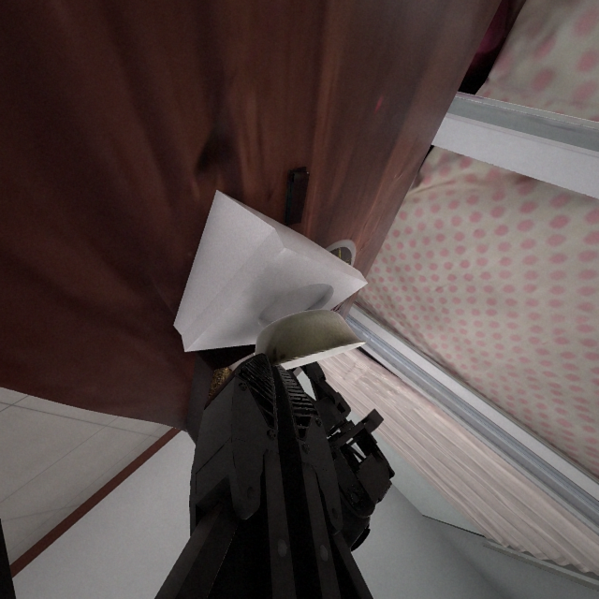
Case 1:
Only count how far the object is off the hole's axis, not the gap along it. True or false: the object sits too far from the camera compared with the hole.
False
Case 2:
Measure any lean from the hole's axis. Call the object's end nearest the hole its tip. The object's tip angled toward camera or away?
toward
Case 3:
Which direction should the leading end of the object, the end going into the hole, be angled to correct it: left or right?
left
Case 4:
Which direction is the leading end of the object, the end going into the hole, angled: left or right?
right
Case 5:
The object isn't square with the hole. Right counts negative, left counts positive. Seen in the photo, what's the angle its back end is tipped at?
9°
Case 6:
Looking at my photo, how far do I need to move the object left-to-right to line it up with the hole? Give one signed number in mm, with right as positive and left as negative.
+5.6 mm
